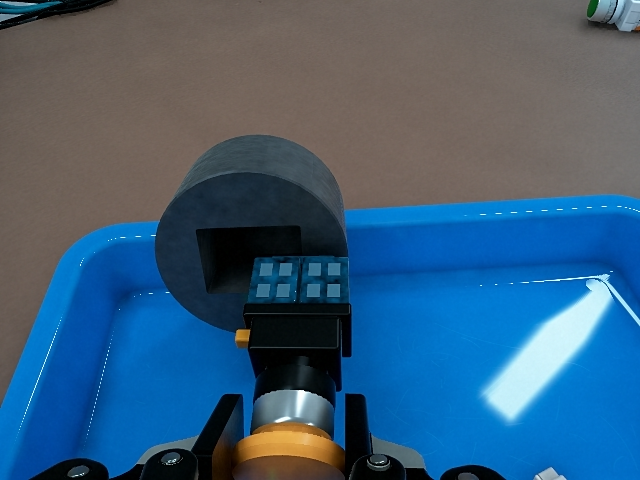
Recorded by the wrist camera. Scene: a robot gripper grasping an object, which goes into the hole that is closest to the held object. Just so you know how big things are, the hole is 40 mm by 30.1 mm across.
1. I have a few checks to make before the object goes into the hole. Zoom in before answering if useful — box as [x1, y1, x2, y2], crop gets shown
[150, 120, 510, 480]
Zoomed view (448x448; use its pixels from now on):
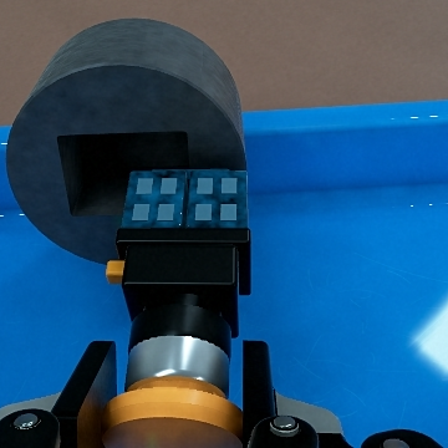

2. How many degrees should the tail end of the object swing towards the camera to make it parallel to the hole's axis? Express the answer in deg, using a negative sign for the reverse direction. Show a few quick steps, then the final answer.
If it were straight, the object would be seen about 33° from end-on
It's seen about 49° from end-on
Its tail end leans 49 - 33 = 16° further from the camera, so its leading end points nearer to the camera
Final answer: +16
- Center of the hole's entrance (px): [126, 175]
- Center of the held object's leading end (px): [192, 185]
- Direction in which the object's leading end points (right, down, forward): [0.04, -0.72, 0.69]
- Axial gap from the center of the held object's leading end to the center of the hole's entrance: 3.1 mm
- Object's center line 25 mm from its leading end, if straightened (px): [189, 233]
